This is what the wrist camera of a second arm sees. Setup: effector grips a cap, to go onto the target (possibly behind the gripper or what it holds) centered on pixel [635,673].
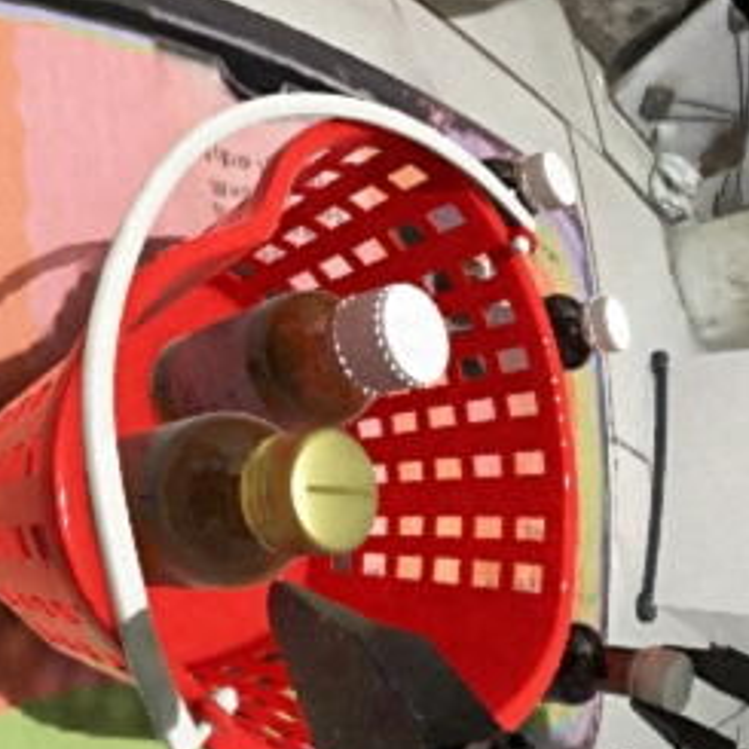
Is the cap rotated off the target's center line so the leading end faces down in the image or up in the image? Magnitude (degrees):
Up, 5°
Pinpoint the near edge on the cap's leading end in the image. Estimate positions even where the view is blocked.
[628, 675]
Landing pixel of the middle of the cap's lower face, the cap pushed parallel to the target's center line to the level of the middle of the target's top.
[634, 676]
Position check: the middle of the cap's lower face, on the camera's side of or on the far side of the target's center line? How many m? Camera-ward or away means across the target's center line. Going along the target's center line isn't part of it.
Can't tell exactly from this view: somewhere between 0.0070 m to the camera's side and 0.0110 m to the far side. A closer look or another angle would help.
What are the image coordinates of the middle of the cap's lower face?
[644, 678]
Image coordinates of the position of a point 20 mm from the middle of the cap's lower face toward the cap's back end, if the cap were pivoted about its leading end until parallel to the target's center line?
[679, 683]
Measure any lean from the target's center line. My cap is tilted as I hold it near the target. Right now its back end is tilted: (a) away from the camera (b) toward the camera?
b
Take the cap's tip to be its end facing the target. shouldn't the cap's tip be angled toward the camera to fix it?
yes
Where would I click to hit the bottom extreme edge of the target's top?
[632, 698]
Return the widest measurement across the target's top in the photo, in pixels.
51 px
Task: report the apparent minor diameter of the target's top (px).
18 px
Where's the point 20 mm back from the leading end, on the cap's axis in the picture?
[676, 687]
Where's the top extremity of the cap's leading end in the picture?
[650, 645]
